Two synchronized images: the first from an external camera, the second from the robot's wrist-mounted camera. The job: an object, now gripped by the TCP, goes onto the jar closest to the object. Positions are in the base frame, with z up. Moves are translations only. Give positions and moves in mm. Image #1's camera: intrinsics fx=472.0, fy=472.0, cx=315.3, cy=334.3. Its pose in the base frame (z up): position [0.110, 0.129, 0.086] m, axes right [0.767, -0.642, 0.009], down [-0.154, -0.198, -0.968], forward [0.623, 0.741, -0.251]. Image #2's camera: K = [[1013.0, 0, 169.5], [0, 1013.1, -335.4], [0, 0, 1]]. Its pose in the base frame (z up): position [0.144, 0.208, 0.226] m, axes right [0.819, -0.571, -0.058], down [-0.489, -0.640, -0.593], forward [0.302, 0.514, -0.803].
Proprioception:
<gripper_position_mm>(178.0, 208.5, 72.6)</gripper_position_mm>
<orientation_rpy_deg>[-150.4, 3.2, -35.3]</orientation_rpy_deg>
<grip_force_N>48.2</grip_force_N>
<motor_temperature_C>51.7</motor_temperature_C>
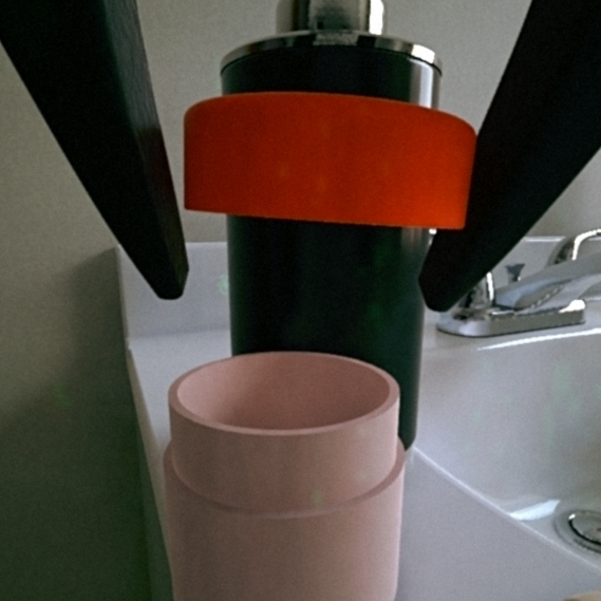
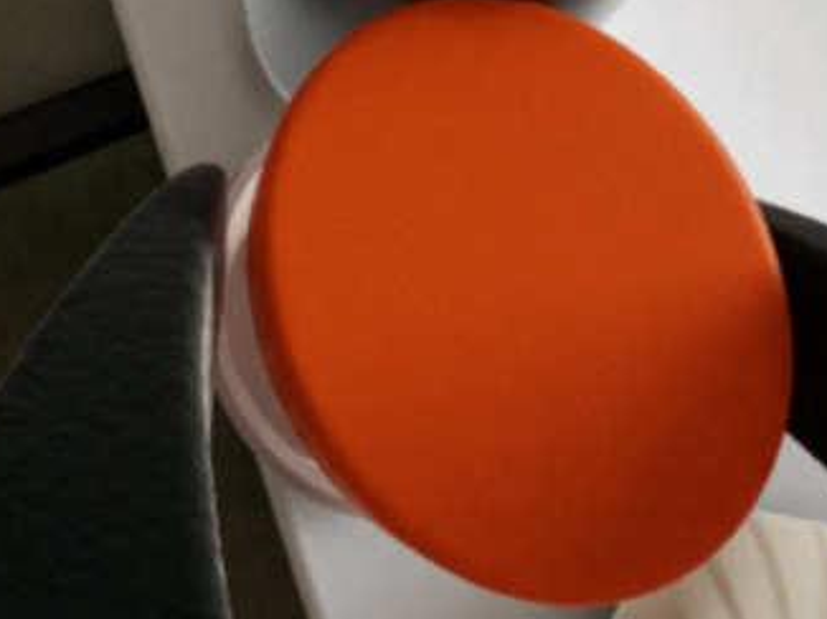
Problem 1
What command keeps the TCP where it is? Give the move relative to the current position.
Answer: (0.0, 0.0, 0.0)
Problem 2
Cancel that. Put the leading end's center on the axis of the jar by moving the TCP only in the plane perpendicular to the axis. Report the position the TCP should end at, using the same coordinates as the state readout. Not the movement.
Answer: (172.1, 214.1, 72.6)
